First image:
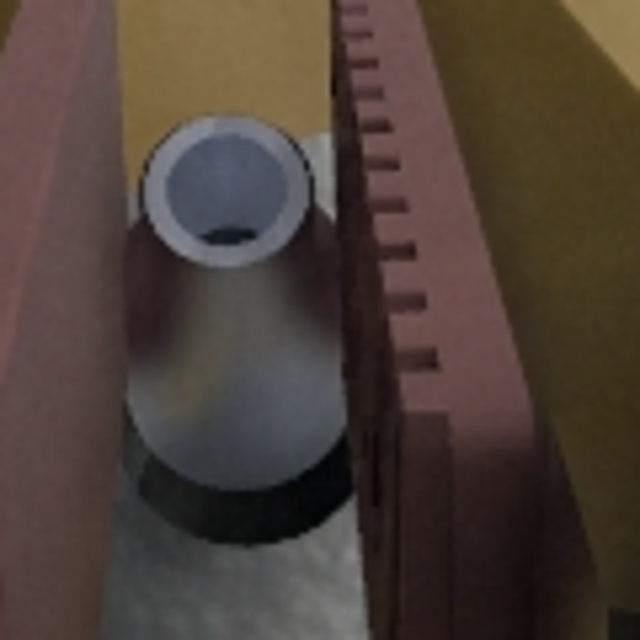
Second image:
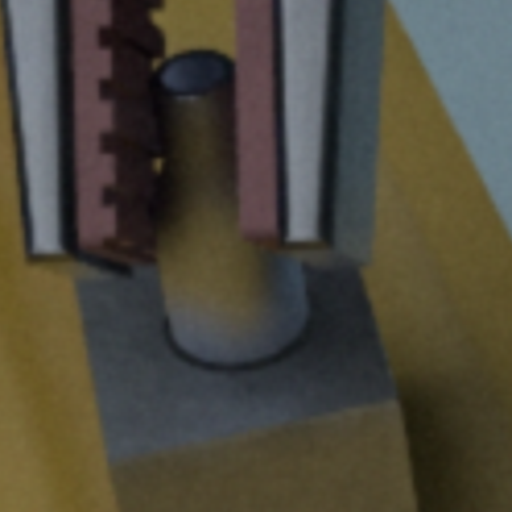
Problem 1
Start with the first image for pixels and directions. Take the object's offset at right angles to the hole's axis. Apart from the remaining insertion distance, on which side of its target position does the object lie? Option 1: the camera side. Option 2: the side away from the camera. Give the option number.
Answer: 2
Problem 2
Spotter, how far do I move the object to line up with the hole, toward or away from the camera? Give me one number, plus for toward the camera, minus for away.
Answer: +1.7 mm
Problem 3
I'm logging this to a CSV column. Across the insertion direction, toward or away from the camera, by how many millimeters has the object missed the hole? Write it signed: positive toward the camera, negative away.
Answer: -1.7
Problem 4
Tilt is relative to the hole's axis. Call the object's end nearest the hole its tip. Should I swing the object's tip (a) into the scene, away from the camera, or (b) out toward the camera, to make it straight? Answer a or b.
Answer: b
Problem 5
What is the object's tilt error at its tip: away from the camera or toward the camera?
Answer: The tip is off by 1.8° away from the camera.
